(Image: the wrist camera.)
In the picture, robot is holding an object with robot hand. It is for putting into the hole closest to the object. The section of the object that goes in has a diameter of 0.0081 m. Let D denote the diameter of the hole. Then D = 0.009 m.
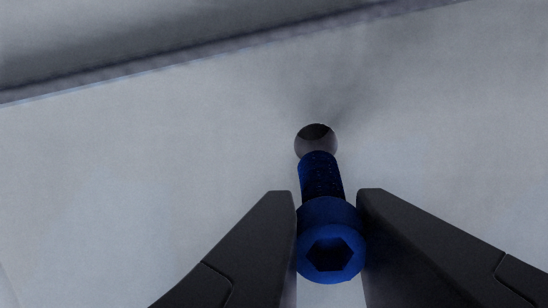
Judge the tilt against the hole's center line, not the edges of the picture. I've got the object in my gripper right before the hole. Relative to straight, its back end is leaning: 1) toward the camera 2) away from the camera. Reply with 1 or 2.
2
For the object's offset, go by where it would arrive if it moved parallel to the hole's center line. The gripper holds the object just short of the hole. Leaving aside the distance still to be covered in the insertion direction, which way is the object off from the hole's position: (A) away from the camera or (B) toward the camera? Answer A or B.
A
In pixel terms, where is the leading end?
[317, 166]
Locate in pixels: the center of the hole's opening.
[316, 144]
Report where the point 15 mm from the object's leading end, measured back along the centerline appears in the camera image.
[323, 208]
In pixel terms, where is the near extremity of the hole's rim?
[312, 124]
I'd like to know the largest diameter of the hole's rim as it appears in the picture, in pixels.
43
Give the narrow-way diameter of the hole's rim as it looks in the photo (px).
40
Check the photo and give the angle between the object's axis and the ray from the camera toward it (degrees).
30.4
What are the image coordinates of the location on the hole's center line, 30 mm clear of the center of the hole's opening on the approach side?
[329, 210]
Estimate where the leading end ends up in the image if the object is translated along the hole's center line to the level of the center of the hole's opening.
[314, 151]
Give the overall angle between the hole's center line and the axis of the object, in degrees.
6.9
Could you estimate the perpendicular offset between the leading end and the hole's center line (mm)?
1.7
